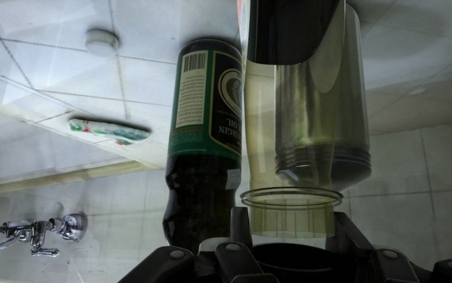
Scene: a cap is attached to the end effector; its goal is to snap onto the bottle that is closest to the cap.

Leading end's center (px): (292, 254)
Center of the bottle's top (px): (291, 234)
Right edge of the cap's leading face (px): (344, 260)
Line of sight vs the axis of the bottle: 85°
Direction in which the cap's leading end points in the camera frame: [0.05, -1.00, 0.03]
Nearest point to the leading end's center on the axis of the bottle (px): (291, 254)
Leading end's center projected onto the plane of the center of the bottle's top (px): (291, 234)
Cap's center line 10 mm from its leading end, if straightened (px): (293, 280)
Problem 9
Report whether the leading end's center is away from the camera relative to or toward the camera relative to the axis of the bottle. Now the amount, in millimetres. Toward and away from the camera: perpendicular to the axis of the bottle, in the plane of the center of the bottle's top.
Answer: Hard to tell from this view: probably between 4.0 mm toward and 16.0 mm away. I'd look again from closer, or from another side.
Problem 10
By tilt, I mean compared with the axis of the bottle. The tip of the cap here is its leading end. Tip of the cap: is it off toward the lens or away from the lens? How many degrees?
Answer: Toward the lens, 17°
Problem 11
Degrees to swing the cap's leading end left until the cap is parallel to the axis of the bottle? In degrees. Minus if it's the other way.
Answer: 4
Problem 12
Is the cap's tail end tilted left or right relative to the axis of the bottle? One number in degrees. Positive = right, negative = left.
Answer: -4
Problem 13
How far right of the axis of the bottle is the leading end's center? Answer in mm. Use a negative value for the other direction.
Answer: 0.3
